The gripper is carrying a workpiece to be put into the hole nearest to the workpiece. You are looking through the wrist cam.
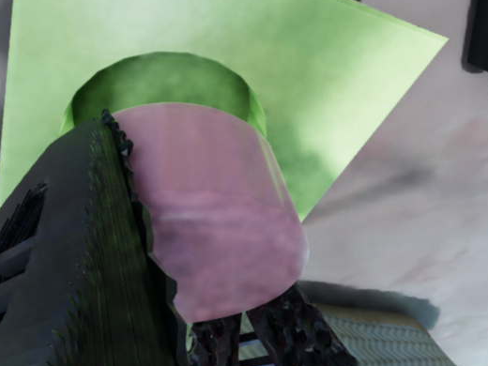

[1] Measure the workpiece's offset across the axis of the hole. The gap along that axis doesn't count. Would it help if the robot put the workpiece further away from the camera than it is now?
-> No
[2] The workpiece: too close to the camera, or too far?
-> Too far
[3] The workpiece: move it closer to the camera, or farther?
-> Closer
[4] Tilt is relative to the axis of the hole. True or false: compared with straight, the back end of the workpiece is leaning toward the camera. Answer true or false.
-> false
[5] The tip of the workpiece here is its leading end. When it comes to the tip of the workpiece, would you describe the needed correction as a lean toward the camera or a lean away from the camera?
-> Away
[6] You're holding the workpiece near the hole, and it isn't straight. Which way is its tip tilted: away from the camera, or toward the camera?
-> toward
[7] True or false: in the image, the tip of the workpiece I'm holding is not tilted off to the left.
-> True
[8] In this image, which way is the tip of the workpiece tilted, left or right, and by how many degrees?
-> Right, 2 degrees
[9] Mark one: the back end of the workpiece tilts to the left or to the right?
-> left
